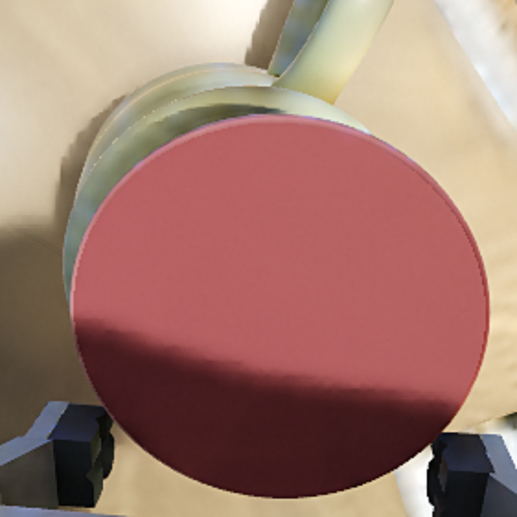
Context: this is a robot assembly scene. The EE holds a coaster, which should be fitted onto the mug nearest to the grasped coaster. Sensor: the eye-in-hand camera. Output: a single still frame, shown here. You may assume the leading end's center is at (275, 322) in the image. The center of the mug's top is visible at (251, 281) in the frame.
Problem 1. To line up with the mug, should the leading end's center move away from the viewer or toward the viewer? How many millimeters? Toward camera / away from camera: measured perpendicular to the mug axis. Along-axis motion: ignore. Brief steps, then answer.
Leading end at (275, 322), mug at (251, 281)
Gap along the axis ≈ 35.6 mm
Pushed straight on, it lands at (253, 266)
Its miss has a component of 13.1 px toward the viewer
Scale that way ≈ 3.47 px/mm
Offset = 13.1 / 3.47 = 3.8 mm
=> 3.8 mm away
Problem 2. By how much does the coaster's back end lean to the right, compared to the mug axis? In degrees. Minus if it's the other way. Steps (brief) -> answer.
Leading end at (275, 322)
10 mm back along its center line: (273, 343)
If it were straight, that would be at (283, 343)
The difference has a component of 9.8 px to the left
At about 4.88 px/mm, that's 9.8 / 4.88 = 2.0 mm
Its back end leans asin(2.0 / 10) = 12° that way, so its leading end points to the right
=> -12
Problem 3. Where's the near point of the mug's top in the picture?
(188, 112)
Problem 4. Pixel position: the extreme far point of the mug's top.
(302, 419)
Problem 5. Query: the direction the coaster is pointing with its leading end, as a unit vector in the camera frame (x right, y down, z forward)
[0.08, -0.38, 0.92]
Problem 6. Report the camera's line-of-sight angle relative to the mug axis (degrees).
23
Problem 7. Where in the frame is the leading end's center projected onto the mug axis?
(272, 340)
